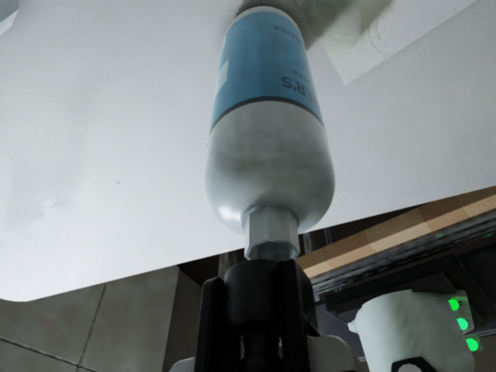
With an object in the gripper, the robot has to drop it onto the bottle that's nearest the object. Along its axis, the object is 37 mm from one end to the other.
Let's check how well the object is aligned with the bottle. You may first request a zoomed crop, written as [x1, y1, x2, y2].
[120, 142, 350, 372]
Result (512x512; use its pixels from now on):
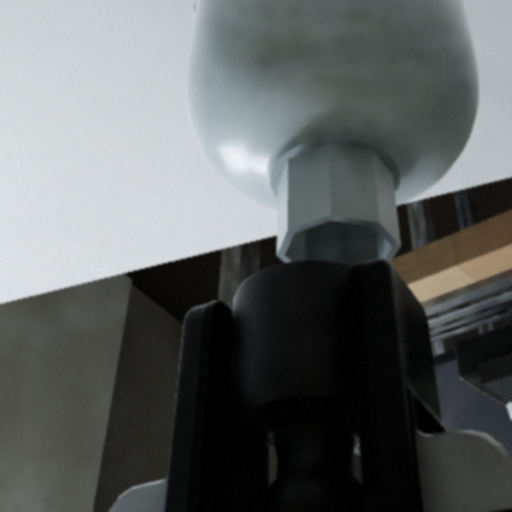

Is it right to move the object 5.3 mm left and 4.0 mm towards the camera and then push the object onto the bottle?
Not yet. That move goes the wrong way. Move the object 5.3 mm right and 4.0 mm towards the camera. Then push it straight on.
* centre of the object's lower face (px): (310, 297)
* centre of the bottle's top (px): (338, 250)
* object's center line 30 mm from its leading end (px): (315, 478)
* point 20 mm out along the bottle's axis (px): (343, 357)
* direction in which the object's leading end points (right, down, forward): [0.00, -0.73, 0.69]
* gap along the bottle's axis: 7.1 mm
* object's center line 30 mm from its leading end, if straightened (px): (313, 477)
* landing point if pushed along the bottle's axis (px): (309, 263)
